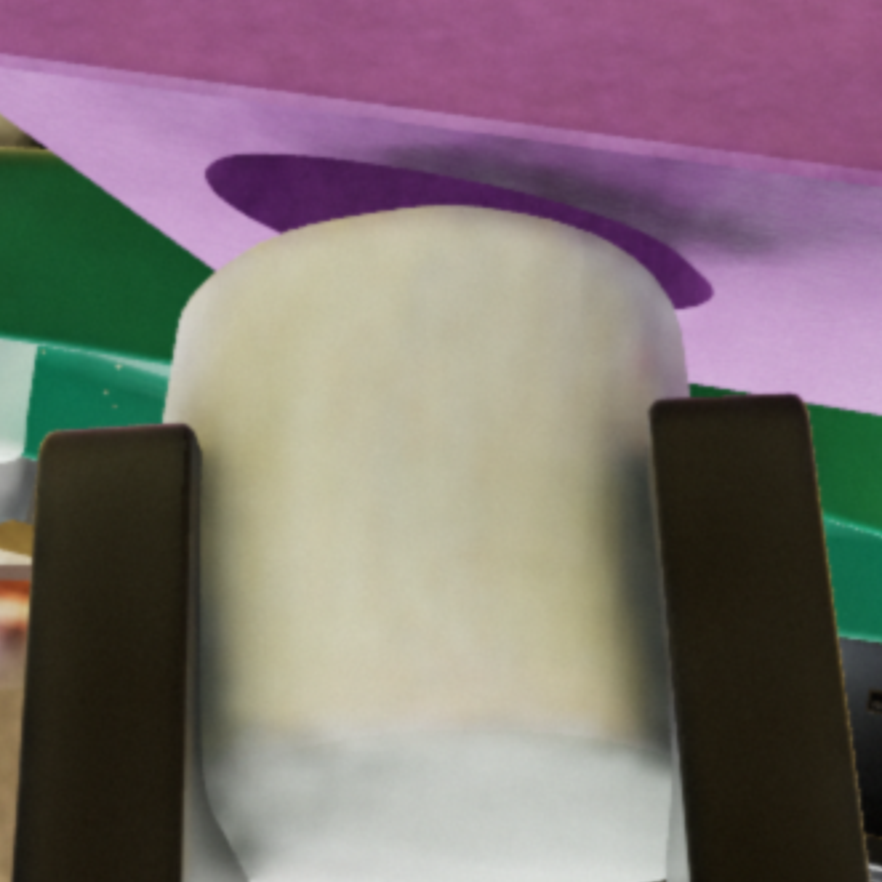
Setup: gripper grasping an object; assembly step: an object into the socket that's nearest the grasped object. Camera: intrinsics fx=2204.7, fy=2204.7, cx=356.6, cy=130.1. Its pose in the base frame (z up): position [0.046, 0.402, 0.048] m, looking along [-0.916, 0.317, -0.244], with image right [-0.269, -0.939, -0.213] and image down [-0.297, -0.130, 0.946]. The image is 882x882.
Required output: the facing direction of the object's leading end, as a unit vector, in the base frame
[-0.25, 0.29, -0.92]
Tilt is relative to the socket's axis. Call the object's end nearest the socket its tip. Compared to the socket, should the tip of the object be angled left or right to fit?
Right.
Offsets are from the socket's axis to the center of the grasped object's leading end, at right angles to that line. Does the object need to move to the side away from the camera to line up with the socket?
Yes
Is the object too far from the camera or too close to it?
Too close to the camera, by 9.0 mm.
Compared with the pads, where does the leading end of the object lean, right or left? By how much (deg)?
Right, 0.6 degrees
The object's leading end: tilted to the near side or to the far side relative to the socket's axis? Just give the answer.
Far side
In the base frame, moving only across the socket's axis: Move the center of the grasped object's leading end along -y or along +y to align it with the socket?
+y
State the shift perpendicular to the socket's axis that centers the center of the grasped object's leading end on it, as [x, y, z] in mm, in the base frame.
[-8.7, 2.3, 0.0]
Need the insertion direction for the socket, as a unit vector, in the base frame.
[0.00, 0.00, -1.00]
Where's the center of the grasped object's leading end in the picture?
(434, 316)
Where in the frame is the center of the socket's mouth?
(453, 238)
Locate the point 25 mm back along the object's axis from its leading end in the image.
(445, 765)
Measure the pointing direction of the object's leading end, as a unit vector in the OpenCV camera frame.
[0.00, -0.84, 0.55]
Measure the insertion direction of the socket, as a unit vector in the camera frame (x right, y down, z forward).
[0.21, -0.95, 0.24]
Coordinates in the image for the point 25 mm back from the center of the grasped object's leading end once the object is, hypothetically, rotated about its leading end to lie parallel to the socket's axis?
(337, 775)
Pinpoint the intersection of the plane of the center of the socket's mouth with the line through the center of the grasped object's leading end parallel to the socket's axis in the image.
(457, 205)
